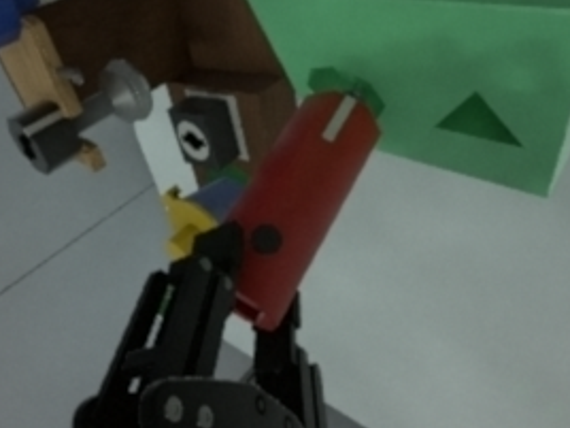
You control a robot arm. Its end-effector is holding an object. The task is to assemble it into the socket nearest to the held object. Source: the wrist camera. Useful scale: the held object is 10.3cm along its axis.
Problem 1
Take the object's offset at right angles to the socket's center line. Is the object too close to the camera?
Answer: Yes.
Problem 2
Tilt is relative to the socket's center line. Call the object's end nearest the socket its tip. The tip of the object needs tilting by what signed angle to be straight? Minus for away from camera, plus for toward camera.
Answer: +13.6°
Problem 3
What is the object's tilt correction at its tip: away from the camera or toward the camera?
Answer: The tip needs 13.6° toward the camera.
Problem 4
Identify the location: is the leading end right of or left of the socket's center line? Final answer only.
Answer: Right
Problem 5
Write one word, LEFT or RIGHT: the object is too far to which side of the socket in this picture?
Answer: RIGHT
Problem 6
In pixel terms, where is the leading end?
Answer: (354, 98)
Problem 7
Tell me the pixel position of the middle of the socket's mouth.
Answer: (344, 94)
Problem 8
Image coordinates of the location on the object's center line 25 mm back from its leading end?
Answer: (328, 140)
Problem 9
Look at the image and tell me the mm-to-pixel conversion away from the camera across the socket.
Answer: 1.1
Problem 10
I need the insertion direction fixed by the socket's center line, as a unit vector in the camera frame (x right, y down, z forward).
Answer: [0.51, -0.85, 0.12]
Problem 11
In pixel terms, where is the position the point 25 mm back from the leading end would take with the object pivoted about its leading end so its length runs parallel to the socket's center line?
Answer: (326, 146)
